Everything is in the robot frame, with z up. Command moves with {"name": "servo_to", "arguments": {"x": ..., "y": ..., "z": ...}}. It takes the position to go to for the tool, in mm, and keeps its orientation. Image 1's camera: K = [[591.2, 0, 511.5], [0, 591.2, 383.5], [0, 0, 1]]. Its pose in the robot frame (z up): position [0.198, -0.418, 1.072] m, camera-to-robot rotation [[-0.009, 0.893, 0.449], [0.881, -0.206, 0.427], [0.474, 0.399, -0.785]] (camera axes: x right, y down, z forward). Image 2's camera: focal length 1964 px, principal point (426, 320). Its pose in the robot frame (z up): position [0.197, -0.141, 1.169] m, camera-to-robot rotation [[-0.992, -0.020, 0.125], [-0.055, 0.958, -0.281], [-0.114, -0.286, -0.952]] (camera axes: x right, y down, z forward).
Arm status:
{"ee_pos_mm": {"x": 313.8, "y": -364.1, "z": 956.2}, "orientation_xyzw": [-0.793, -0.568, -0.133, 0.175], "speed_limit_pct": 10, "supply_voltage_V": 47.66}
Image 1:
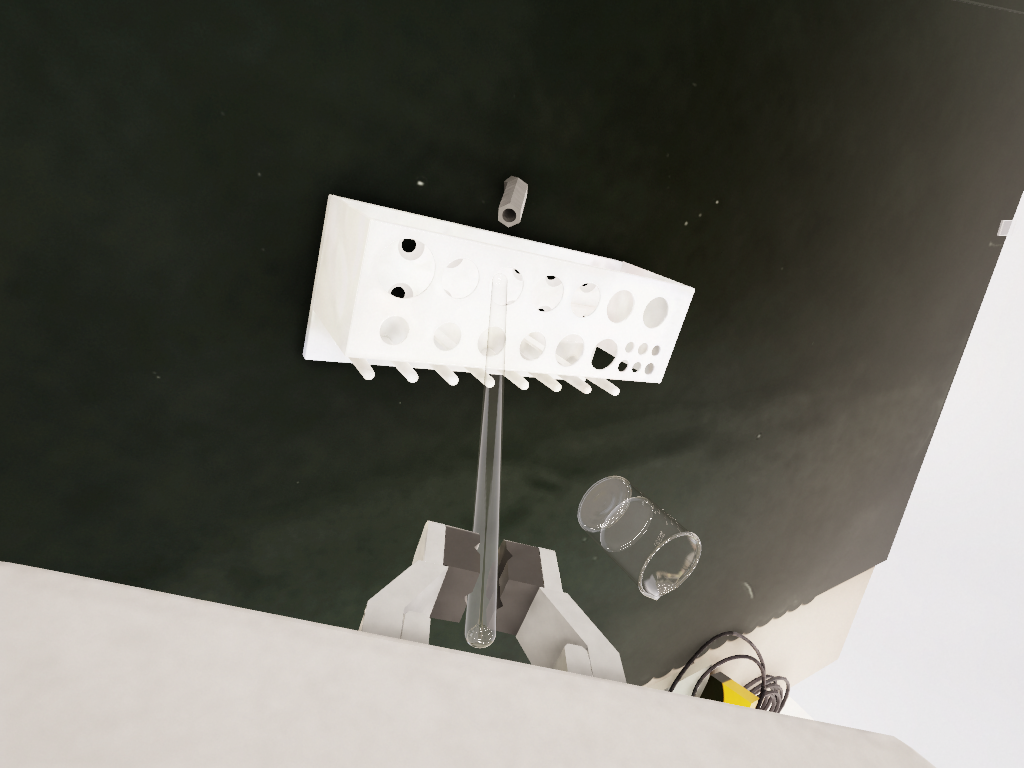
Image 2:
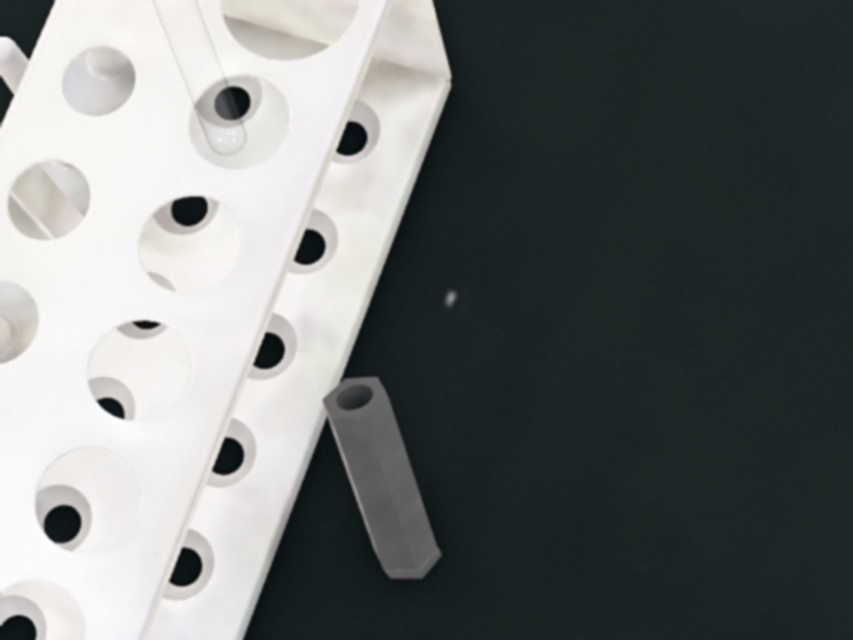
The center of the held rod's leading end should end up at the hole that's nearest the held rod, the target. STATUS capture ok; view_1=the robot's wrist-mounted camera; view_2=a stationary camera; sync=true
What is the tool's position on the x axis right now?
313.8 mm
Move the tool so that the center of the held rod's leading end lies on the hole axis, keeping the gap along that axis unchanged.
{"name": "servo_to", "arguments": {"x": 307.2, "y": -367.4, "z": 955.3}}
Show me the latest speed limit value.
10%
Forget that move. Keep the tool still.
{"name": "servo_to", "arguments": {"x": 313.8, "y": -364.1, "z": 956.2}}
